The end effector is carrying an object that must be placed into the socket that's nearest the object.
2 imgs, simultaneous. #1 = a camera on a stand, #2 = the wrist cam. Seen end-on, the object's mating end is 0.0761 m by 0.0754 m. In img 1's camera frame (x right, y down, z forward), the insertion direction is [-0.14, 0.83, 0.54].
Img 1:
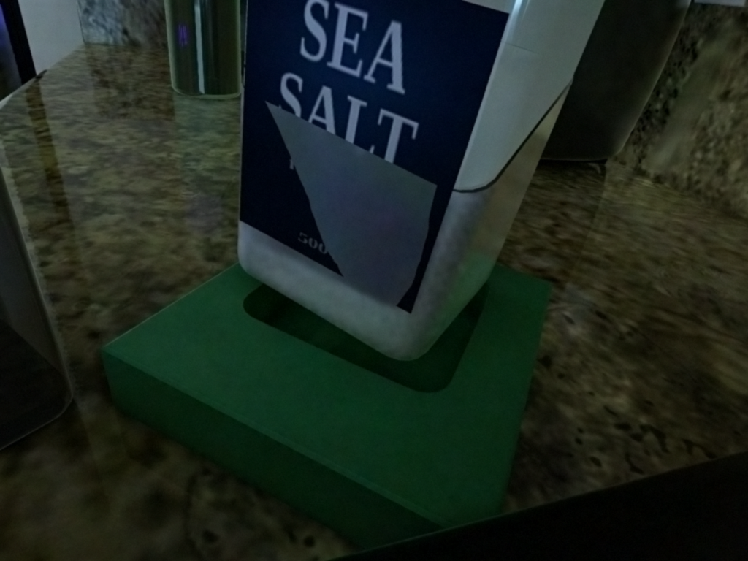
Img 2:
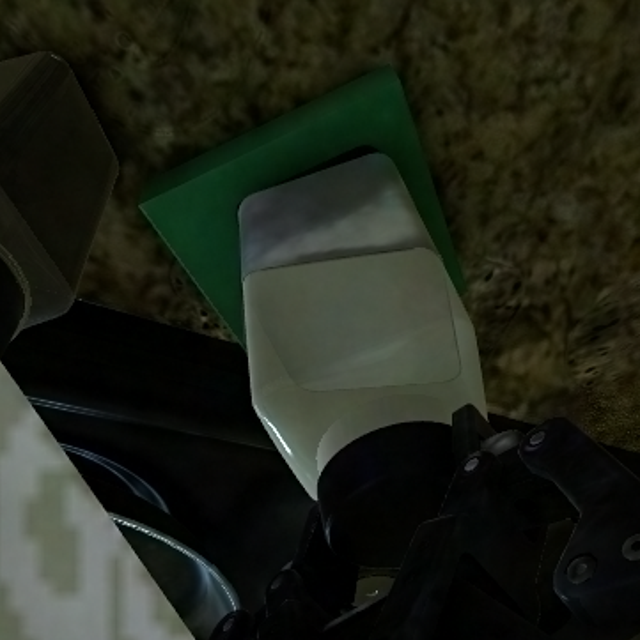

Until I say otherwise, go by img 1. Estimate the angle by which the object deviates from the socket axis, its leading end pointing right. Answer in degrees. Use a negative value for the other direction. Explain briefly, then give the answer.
Leading end at (370, 273)
50 mm back along its center line: (401, 144)
If it were straight, that would be at (391, 142)
The difference has a component of 10.1 px right
At about 3.12 px/mm, that's 10.1 / 3.12 = 3.2 mm
Its back end leans asin(3.2 / 50) = 4° that way, so its leading end points left
So: -4
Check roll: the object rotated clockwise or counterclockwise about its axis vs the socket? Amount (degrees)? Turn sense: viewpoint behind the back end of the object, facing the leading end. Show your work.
Across its leading end, its midline runs from (296, 235) to (456, 317)
Matched to the socket, that would run from (290, 238) to (459, 311)
So it's rolled about 7° clockwise
So: clockwise, 7 degrees
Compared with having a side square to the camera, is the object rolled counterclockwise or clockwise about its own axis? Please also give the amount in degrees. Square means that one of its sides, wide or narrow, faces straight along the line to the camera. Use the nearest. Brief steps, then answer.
Across its leading end, its midline runs from (296, 235) to (456, 317)
Square to the camera, that would run from (277, 251) to (463, 295)
So it's rolled about 25° clockwise
So: clockwise, 25 degrees
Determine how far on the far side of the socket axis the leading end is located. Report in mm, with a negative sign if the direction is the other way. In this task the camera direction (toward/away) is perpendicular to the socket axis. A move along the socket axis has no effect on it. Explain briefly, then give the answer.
Img 1: leading end at (370, 273), socket at (377, 294)
Img 2: leading end at (333, 240), socket at (332, 242)
Let g be the gap along the axis, d the offset away from img 1's camera, and s the offset to the right in img 1
s ≈ -3.7 mm
In img 1 it looks 7.5 mm out along the axis: 0.83 g + 0.56 d + 0.01 s = 7.5
In img 2 it looks 0.3 mm across the axis (right is positive): 0.85 d + 0.53 s = 0.3
Solving: g = 7.3 mm, d = 2.7 mm
So: +2.7
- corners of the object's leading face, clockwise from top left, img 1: (228, 267), (347, 211), (489, 278), (409, 373)
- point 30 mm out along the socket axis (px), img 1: (389, 224)
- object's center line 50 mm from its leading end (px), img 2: (350, 301)
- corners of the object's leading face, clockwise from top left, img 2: (232, 198), (387, 146), (417, 276), (288, 318)
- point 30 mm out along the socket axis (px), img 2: (339, 273)
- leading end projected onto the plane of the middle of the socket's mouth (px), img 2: (331, 234)
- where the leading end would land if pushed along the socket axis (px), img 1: (368, 288)
